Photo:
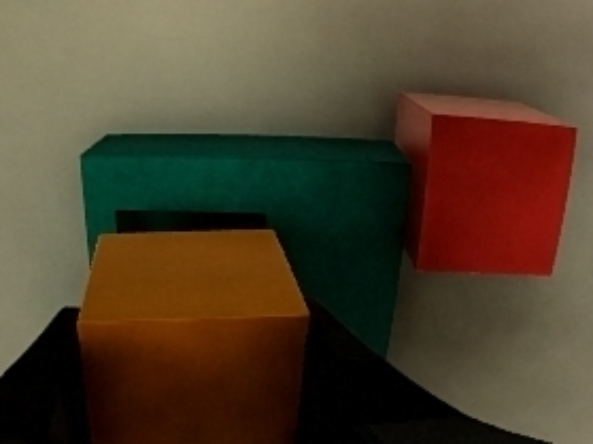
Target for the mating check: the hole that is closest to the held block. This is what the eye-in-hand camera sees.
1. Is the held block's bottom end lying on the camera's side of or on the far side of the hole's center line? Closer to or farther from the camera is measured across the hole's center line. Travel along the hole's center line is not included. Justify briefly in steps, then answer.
Leading end at x=188, y=307, hole at x=191, y=280
Gap along the axis ≈ 23.1 mm
Pushed straight in, it lands at x=199, y=267
Its miss has a component of 14.4 px towards the camera
Scale that way ≈ 3.23 px/mm
Offset = 14.4 / 3.23 = 4.5 mm
=> Camera's side

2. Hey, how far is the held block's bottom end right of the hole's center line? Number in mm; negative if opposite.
+1.3

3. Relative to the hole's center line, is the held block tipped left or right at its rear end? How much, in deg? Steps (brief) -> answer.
Leading end at x=188, y=307
30 mm back along its center line: x=193, y=380
If it were straight, that would be at x=168, y=378
The difference has a component of 24.5 px right
At about 5.04 px/mm, that's 24.5 / 5.04 = 4.9 mm
Its rear end leans asin(4.9 / 30) = 9° that way, so its leading end points left
=> Right, 9 degrees

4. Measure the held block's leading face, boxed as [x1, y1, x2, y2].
[99, 228, 274, 376]

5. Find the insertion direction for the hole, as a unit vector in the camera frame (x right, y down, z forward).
[0.17, -0.43, 0.89]

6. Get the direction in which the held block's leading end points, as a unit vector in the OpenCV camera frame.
[0.01, -0.45, 0.90]

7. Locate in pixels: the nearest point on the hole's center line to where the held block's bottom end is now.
x=178, y=320

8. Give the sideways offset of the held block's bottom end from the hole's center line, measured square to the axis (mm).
4.7 mm
